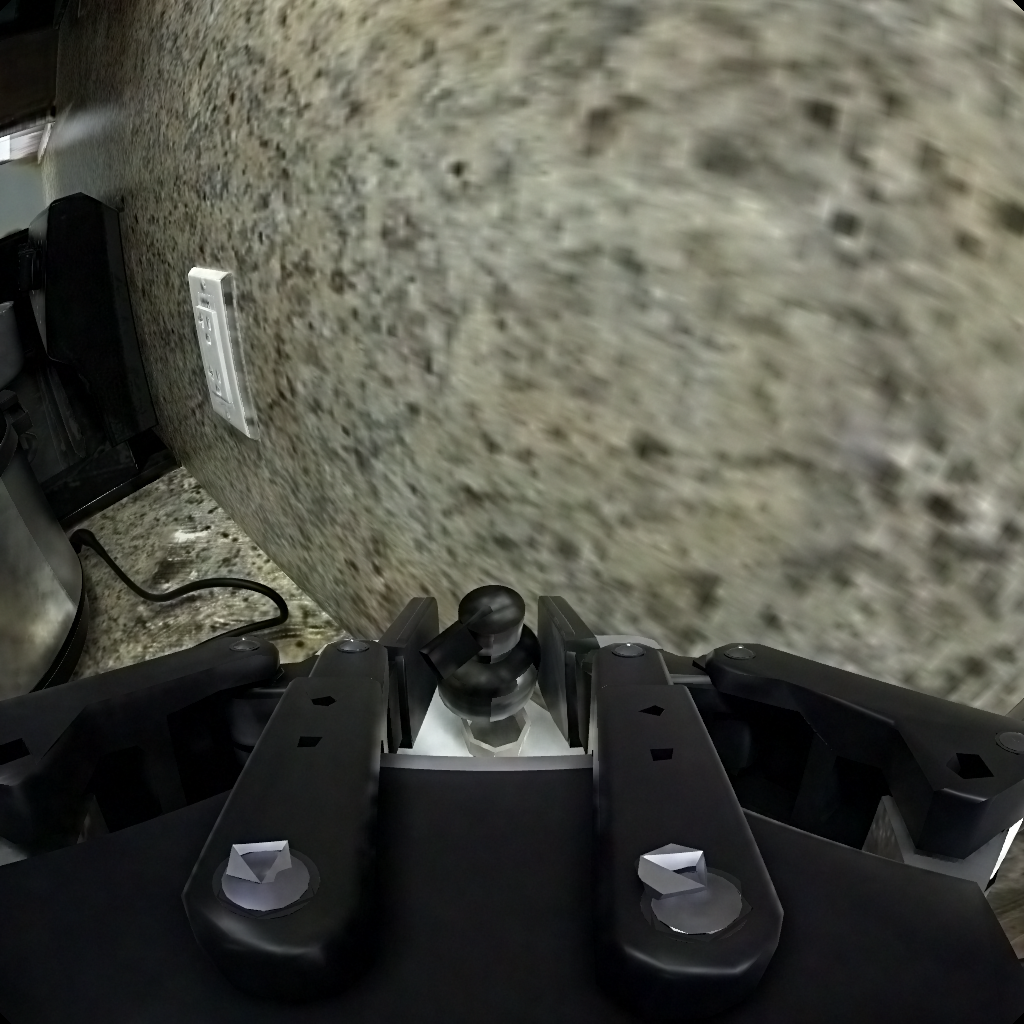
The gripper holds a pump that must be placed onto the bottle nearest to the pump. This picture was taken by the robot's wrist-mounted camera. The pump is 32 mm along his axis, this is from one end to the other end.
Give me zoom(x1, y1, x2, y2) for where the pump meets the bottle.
zoom(360, 570, 580, 790)
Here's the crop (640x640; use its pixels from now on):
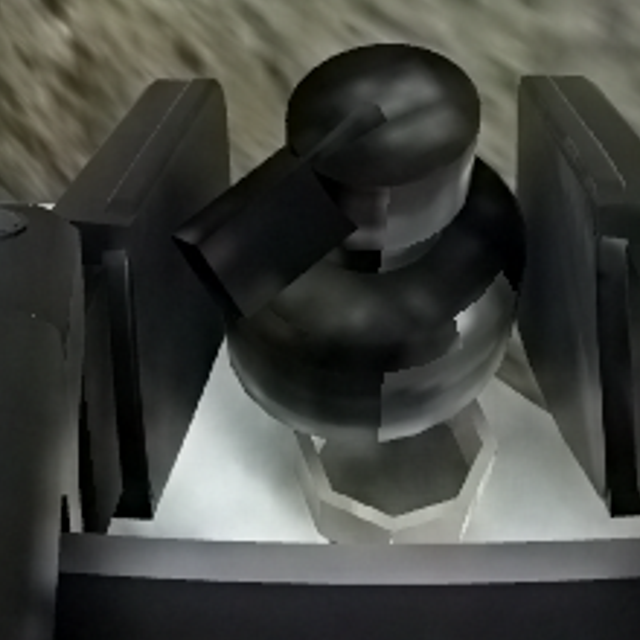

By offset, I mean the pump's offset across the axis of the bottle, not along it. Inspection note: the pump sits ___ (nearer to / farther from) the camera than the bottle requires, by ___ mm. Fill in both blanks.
Farther from, 1.6 mm

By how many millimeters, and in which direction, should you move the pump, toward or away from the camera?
1.6 mm toward the camera

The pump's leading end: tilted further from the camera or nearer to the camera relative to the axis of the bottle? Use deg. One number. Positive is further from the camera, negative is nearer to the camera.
0

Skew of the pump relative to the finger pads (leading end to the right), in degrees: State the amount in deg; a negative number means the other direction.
-2

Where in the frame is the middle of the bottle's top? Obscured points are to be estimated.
(396, 439)

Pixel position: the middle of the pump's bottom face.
(369, 324)

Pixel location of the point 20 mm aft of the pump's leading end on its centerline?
(377, 194)

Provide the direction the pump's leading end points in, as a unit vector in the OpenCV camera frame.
[-0.07, 0.77, 0.64]

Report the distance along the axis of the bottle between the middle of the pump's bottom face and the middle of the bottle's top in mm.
19.1 mm

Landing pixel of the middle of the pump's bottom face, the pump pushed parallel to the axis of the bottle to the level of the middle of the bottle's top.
(359, 420)

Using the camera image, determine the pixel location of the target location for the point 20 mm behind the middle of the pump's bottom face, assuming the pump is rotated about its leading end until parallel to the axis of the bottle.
(382, 193)
